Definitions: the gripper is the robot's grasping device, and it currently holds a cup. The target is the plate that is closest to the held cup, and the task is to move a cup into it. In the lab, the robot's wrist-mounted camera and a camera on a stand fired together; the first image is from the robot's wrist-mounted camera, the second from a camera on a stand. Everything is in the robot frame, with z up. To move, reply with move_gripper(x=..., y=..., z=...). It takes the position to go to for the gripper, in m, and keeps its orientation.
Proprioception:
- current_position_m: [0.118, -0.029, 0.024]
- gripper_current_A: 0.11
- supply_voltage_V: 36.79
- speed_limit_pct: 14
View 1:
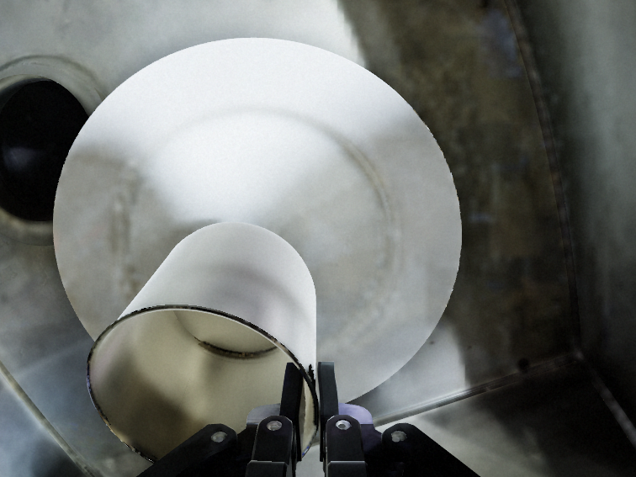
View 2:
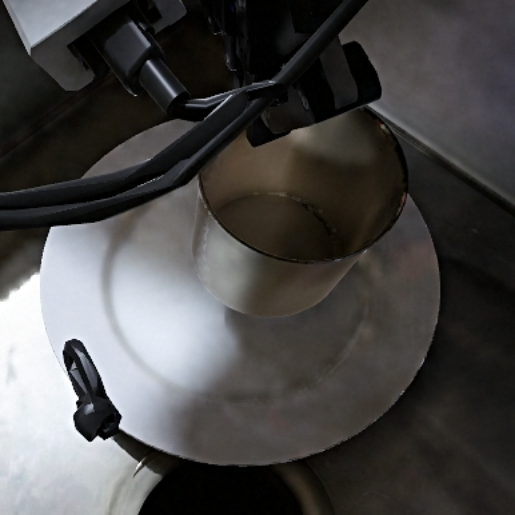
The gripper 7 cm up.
move_gripper(x=0.118, y=-0.029, z=0.094)
